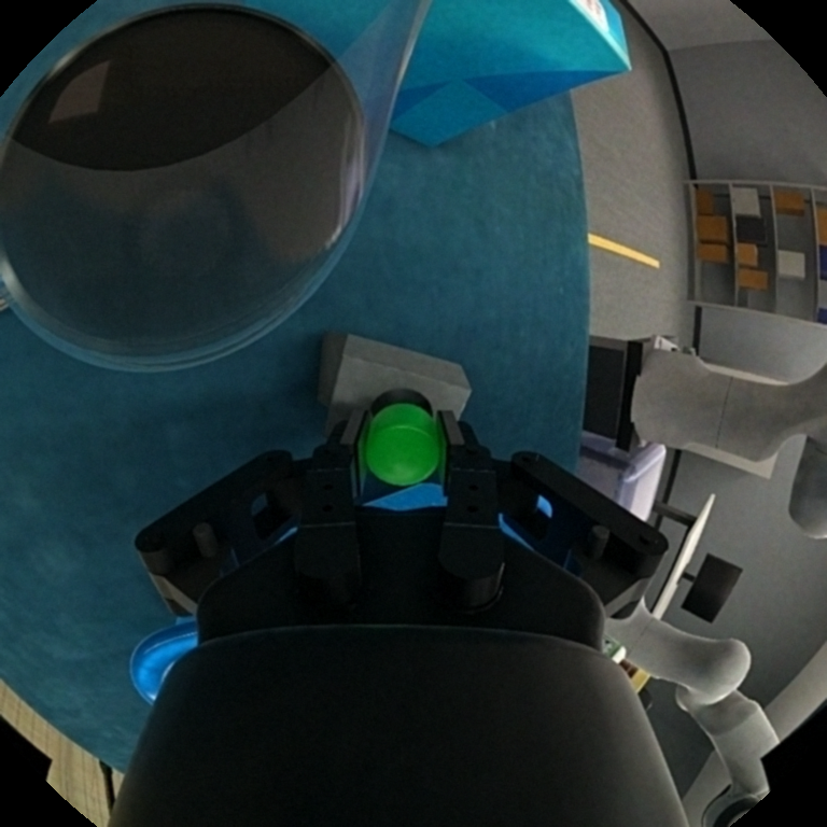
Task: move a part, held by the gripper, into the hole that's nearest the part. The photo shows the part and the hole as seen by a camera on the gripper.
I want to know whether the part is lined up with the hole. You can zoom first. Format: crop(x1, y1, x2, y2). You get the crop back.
crop(330, 340, 470, 480)
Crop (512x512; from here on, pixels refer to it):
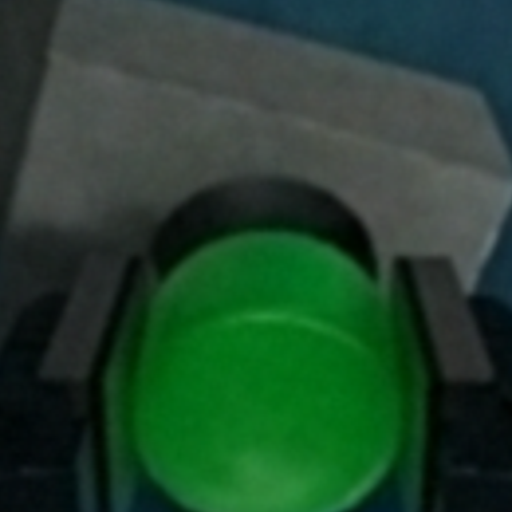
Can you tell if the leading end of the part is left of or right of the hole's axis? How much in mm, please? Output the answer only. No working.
0.5 mm right
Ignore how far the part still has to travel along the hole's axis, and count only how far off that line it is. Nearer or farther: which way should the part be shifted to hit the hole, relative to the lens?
Farther
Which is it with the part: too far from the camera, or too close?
Too close to the camera, 1.6 mm.
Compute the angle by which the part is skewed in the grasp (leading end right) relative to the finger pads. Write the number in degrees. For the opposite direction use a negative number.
0
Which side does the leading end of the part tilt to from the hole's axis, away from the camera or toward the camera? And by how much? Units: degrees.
7 deg away
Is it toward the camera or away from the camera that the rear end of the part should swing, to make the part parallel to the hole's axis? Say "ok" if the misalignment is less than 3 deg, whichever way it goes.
Away
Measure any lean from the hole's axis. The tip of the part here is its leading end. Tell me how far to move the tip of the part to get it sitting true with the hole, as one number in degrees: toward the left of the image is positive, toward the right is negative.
3°
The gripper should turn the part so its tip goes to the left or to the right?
So the tip goes to the left.
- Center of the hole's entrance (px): (261,279)
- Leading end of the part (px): (269,345)
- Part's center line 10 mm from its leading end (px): (268,386)
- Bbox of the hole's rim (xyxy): [143, 174, 378, 374]
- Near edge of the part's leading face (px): (261,232)
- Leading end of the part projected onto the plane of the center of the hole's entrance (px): (263,269)
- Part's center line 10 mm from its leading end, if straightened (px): (273,394)
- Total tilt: 7 deg
